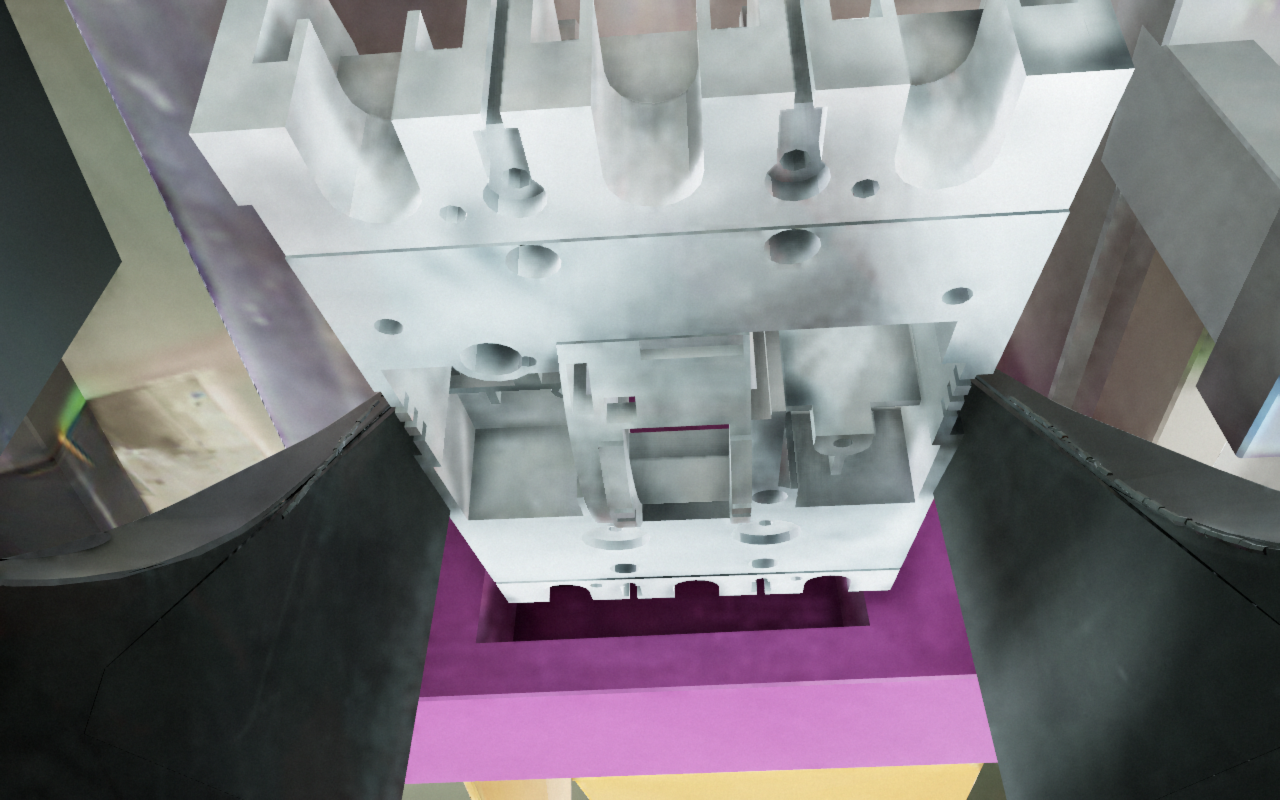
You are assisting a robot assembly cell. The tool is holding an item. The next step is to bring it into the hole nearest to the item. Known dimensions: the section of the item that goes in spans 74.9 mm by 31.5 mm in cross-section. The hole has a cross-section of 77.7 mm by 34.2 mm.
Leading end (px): [694, 523]
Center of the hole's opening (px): [668, 562]
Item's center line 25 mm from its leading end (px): [689, 473]
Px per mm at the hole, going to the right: 4.8
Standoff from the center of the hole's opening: 9 mm
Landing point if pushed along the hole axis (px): [695, 548]
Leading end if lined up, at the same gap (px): [665, 536]

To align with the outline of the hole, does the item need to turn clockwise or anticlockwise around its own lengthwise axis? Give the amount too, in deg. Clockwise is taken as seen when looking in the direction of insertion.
Anticlockwise, 1°

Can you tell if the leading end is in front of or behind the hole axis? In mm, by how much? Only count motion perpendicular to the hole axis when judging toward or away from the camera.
Behind, 3 mm

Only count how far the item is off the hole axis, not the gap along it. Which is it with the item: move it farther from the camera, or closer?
Move it closer to the camera, 3 mm.

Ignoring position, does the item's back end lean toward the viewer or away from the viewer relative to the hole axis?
Toward
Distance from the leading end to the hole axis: 7 mm
